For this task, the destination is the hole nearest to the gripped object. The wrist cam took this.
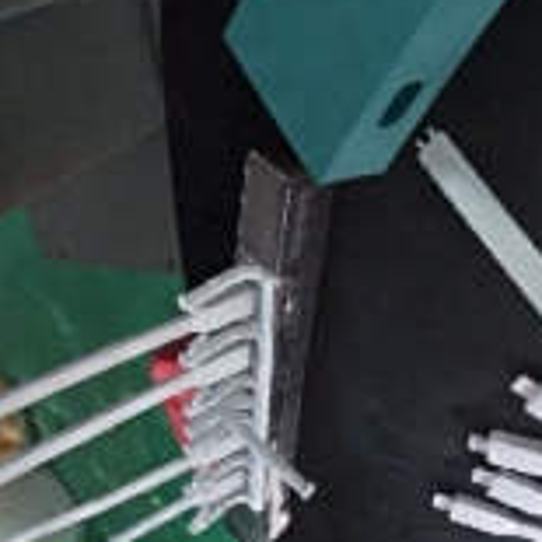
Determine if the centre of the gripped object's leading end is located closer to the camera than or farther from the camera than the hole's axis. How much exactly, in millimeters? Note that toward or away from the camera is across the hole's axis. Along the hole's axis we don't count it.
2.2 mm farther
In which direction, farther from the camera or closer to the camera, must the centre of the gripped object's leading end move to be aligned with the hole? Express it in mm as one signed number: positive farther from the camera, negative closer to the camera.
-2.2
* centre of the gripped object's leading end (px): [423, 135]
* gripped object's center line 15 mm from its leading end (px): [479, 203]
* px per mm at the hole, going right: 6.0
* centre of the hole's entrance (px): [400, 104]
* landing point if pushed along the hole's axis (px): [403, 109]
